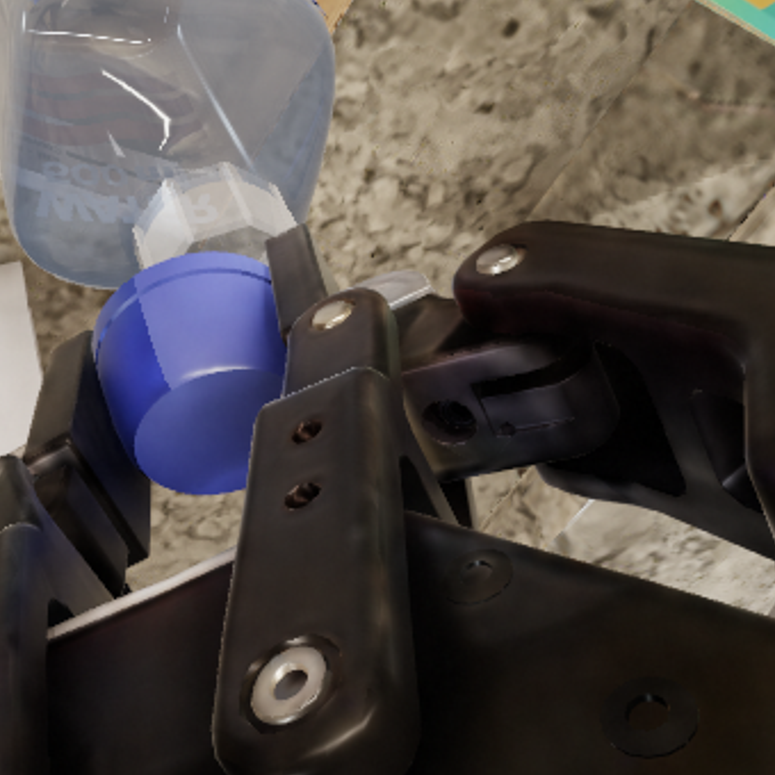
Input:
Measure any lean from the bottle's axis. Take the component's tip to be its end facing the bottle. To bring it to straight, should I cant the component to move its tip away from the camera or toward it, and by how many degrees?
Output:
Tip away from the camera, 4°

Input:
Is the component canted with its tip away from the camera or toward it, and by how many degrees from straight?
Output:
Tip toward the camera, 4°

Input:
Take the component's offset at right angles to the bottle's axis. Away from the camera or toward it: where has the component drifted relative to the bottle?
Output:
Away from it

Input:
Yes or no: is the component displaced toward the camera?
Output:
No

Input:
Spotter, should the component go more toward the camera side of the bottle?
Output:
Yes

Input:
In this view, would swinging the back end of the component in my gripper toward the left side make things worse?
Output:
Yes

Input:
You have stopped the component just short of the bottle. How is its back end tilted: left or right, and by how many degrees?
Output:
Left, 2°

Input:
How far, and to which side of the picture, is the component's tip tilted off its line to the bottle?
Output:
2° to the right

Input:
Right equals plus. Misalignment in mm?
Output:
-7.7 mm
